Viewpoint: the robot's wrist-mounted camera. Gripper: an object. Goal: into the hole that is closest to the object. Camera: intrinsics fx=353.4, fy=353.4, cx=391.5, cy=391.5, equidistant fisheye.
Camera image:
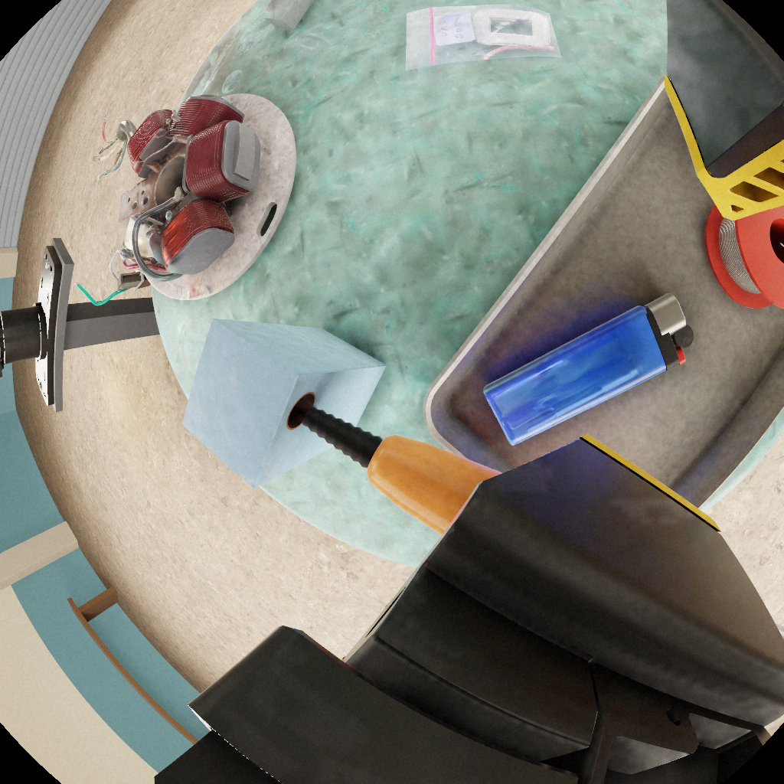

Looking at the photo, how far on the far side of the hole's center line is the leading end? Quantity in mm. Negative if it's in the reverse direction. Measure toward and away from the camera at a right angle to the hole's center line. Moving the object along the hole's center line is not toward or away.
+3.4
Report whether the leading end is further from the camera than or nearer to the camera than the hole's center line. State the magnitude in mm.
further, 3.4 mm
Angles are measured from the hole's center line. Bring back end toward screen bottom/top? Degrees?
Toward screen bottom, 3°
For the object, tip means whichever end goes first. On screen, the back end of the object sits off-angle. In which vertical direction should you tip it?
Down
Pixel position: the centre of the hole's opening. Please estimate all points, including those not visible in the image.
(301, 411)
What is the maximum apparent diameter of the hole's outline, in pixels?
40 px
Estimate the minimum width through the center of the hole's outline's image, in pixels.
16 px
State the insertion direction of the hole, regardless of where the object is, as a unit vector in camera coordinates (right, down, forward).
[-0.84, -0.50, 0.22]
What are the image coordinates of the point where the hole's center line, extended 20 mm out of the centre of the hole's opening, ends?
(358, 449)
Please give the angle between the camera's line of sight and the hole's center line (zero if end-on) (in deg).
66°
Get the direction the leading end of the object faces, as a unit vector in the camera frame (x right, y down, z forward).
[-0.87, -0.45, 0.20]
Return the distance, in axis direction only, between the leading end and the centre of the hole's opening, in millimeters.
1.1 mm
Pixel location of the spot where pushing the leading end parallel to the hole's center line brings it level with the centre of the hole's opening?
(305, 413)
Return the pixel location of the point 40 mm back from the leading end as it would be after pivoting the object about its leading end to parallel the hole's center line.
(426, 491)
